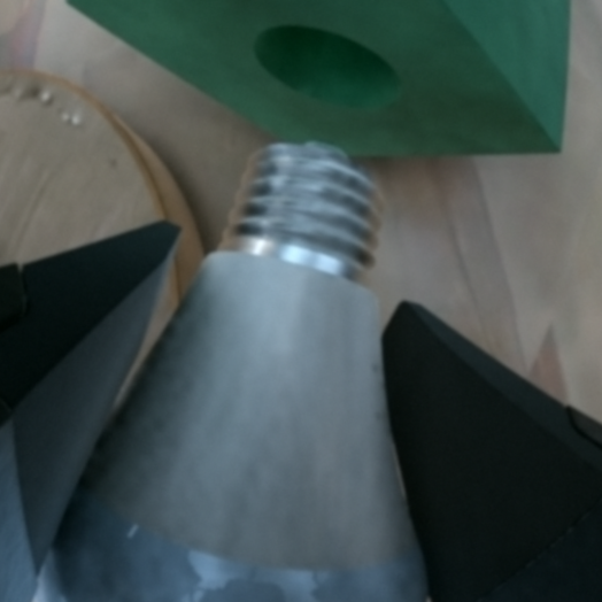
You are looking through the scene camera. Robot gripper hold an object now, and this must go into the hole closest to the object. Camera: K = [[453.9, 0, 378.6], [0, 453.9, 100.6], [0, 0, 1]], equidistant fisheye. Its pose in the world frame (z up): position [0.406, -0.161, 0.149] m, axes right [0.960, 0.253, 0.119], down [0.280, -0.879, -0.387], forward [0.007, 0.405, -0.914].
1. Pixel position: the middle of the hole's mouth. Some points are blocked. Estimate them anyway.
(325, 71)

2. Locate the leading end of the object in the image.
(325, 149)

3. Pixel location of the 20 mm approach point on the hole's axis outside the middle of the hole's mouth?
(294, 162)

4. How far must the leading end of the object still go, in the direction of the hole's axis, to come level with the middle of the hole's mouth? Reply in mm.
15.4 mm

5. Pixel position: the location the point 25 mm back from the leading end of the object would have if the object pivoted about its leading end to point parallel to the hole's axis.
(286, 274)

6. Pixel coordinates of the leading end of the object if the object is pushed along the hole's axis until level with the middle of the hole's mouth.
(347, 80)

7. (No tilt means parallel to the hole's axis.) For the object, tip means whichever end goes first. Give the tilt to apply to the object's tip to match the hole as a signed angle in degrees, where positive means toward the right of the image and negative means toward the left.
+2°

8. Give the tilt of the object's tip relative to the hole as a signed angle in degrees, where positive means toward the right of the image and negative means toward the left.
-2°

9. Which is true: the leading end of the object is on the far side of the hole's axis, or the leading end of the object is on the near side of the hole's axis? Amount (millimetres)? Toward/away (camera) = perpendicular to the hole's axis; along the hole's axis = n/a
0.7 mm to the far side

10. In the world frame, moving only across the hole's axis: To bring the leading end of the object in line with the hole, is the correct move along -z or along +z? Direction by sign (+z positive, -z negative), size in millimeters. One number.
1.2

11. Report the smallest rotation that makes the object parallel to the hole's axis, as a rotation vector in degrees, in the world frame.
[14, 0, -4]

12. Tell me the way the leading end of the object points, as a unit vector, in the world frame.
[-0.06, 0.97, -0.24]

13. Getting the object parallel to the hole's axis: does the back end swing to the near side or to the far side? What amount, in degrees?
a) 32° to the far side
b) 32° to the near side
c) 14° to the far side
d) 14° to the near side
c

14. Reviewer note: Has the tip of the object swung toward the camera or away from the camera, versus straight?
The tip has swung 14° away from the camera.
